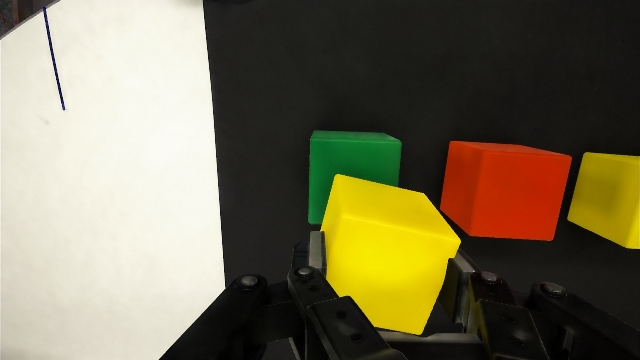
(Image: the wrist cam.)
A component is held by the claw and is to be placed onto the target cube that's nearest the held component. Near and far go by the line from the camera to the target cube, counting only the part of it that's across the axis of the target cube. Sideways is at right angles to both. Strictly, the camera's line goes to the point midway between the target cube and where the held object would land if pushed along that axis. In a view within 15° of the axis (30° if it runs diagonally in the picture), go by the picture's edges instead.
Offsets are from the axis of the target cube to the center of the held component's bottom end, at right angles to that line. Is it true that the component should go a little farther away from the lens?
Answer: No

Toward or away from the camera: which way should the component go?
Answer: Toward the camera

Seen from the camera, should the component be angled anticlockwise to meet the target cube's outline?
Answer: Yes

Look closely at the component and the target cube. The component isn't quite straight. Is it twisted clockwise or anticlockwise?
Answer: clockwise

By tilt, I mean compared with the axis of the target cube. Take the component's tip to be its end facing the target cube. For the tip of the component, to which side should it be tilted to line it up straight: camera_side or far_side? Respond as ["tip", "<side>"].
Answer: ["tip", "far_side"]

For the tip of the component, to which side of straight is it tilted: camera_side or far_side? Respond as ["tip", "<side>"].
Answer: ["tip", "camera_side"]

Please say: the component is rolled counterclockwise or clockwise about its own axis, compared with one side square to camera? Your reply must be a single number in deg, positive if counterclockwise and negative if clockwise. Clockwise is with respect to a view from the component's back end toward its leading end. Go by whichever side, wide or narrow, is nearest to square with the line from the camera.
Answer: -31

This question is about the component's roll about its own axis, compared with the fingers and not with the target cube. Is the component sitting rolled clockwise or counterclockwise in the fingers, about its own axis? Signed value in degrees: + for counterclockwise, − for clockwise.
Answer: -11

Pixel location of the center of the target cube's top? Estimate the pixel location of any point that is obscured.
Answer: (353, 184)

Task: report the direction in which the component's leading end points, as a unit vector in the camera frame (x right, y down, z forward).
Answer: [-0.01, -0.34, 0.94]

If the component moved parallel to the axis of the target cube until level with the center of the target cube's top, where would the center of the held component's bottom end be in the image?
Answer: (366, 220)
